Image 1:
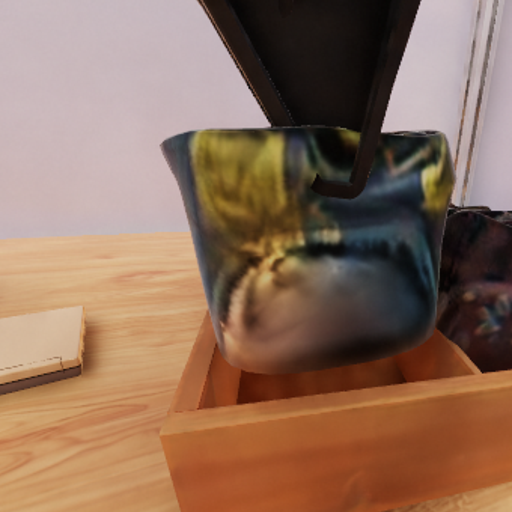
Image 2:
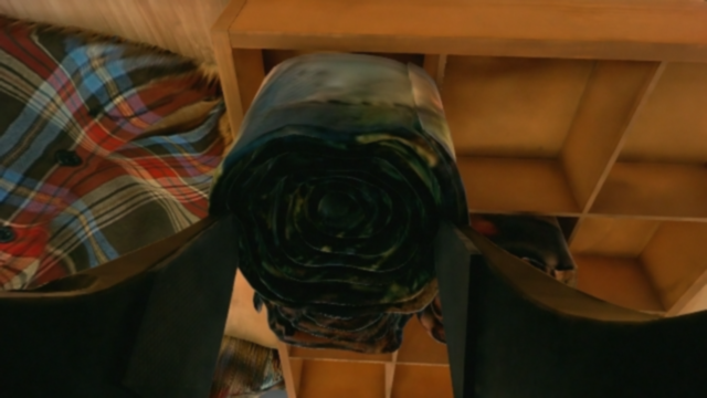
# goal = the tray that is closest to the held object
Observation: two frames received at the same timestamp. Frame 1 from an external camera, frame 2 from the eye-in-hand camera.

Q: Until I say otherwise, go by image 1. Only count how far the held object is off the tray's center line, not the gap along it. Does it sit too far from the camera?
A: Yes.
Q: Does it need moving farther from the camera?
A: No.
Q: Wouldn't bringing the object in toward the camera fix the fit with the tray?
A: Yes
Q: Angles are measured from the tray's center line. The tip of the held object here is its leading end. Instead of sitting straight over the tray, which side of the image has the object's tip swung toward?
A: Right
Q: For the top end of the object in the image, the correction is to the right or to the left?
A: right
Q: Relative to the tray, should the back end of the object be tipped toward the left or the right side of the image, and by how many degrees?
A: Toward the right side, 4 degrees
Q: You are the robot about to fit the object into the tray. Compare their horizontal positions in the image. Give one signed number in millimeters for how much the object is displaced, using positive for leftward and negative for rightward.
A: +2.0 mm
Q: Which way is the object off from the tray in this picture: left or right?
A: left
